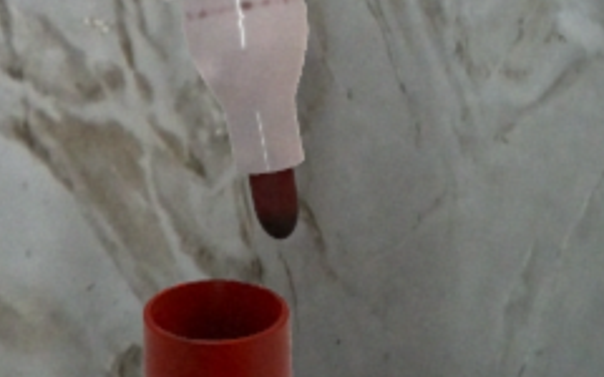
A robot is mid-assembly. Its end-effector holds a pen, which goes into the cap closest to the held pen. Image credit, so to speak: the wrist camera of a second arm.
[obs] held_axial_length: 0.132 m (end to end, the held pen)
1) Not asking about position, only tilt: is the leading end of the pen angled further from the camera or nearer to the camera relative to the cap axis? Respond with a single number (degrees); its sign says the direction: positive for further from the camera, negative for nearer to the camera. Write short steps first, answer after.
If it were straight, the pen would be seen about 69° from end-on
It's seen about 74° from end-on
Its back end leans 74 - 69 = 5° further from the camera, so its leading end points nearer to the camera
So: -5

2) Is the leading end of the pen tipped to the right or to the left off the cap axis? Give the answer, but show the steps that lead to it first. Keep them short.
Leading end at (282, 239)
20 mm back along its center line: (250, 51)
If it were straight, that would be at (281, 50)
The difference has a component of 31.3 px to the left
At about 9.77 px/mm, that's 31.3 / 9.77 = 3.2 mm
Its back end leans asin(3.2 / 20) = 9° that way, so its leading end points to the right
So: right
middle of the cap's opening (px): (216, 308)
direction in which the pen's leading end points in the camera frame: [0.17, 0.98, 0.05]
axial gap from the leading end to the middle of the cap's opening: 7.4 mm
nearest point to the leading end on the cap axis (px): (215, 241)
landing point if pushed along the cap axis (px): (282, 305)
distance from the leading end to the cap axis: 7.1 mm
